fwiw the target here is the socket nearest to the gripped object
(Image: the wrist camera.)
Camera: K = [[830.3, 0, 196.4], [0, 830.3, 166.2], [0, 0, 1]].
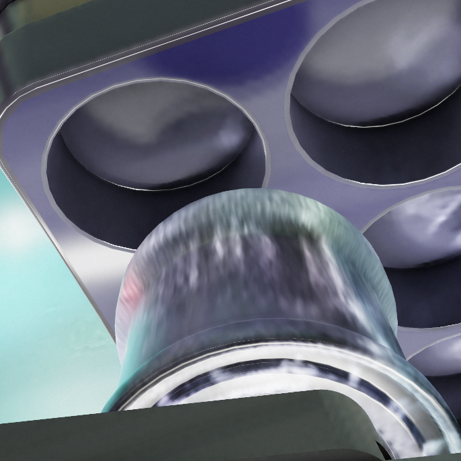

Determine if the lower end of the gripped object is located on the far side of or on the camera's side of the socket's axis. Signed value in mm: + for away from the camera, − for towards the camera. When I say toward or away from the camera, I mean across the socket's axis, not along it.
-6.9
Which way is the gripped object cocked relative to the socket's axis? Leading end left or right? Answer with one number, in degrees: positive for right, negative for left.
+1
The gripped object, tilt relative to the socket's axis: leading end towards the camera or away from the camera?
away
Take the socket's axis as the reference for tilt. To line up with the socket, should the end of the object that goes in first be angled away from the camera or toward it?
toward
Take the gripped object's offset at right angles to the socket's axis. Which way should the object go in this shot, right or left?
It should go left.
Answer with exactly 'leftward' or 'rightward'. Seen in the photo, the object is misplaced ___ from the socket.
rightward
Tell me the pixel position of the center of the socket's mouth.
(156, 172)
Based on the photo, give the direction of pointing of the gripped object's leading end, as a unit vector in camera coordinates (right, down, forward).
[0.01, -0.33, 0.94]
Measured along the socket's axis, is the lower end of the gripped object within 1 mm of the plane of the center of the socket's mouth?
no
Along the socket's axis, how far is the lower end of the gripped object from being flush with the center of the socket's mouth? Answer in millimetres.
69.9 mm
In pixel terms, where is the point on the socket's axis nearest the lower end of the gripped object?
(153, 334)
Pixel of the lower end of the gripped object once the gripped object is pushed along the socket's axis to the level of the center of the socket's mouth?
(235, 151)
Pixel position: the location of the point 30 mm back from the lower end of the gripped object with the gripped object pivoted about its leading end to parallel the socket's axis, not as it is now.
(264, 408)
